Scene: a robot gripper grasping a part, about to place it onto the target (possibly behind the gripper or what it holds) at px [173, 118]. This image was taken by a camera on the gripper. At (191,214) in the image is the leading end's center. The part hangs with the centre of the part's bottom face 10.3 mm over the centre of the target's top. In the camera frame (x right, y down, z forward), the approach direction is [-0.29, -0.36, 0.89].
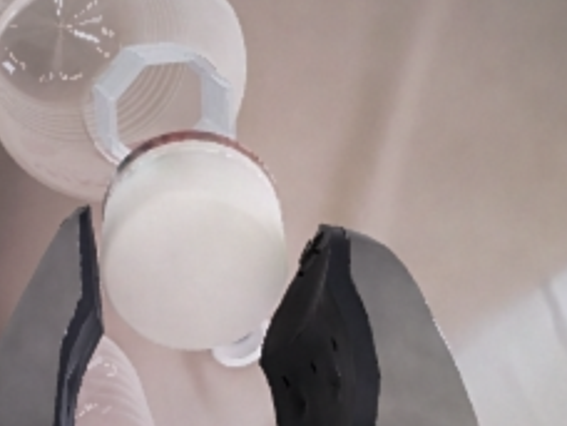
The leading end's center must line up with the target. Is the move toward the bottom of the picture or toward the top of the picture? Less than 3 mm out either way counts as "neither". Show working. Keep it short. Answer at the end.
Leading end at (191,214), target at (173,118)
Gap along the axis ≈ 10.3 mm
Pushed straight on, it lands at (177,197)
Its miss has a component of 79.6 px toward the bottom of the picture
Scale that way ≈ 5.11 px/mm
Offset = 79.6 / 5.11 = 15.6 mm
Final answer: up
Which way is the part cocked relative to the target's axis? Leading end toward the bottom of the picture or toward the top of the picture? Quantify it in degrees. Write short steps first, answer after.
Leading end at (191,214)
20 mm back along its center line: (192,271)
If it were straight, that would be at (225,252)
The difference has a component of 17.2 px toward the bottom of the picture
At about 5.86 px/mm, that's 17.2 / 5.86 = 2.9 mm
Its back end leans asin(2.9 / 20) = 8° that way, so its leading end points toward the top of the picture
Final answer: up, 8°
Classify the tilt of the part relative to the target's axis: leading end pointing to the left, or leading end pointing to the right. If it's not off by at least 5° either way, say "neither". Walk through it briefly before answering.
Leading end at (191,214)
20 mm back along its center line: (192,271)
If it were straight, that would be at (225,252)
The difference has a component of 31.3 px to the left
At about 6.07 px/mm, that's 31.3 / 6.07 = 5.2 mm
Its back end leans asin(5.2 / 20) = 15° that way, so its leading end points to the right
Final answer: right
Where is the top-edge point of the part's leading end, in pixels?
(191,130)
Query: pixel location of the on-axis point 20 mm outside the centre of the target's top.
(203,142)
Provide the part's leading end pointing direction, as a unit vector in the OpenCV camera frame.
[-0.03, -0.51, 0.86]
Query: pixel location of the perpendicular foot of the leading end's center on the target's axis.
(187,129)
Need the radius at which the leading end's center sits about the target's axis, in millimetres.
15.6 mm
